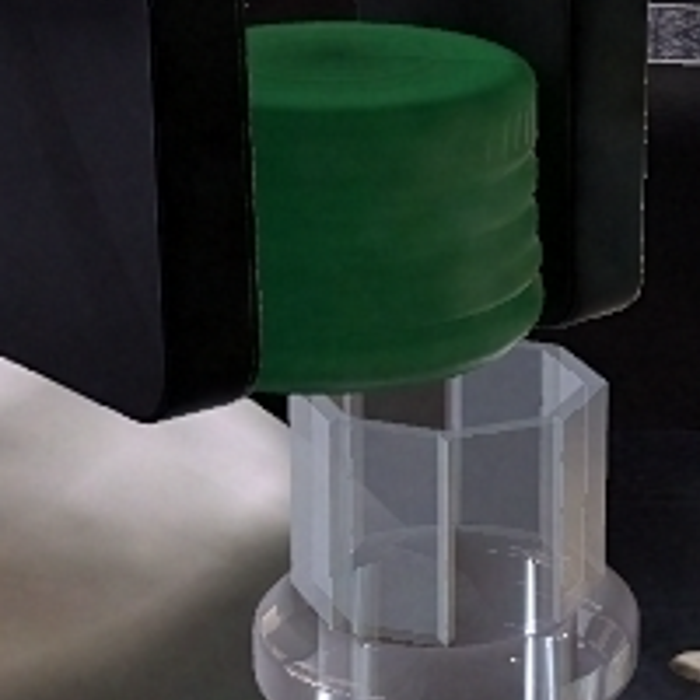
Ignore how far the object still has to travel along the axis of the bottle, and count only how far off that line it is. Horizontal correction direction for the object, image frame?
right
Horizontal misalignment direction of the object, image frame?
left
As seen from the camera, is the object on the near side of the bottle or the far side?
near
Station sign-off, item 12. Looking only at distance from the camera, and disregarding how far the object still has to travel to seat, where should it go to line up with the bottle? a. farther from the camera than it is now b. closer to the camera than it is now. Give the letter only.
a
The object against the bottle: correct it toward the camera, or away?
away
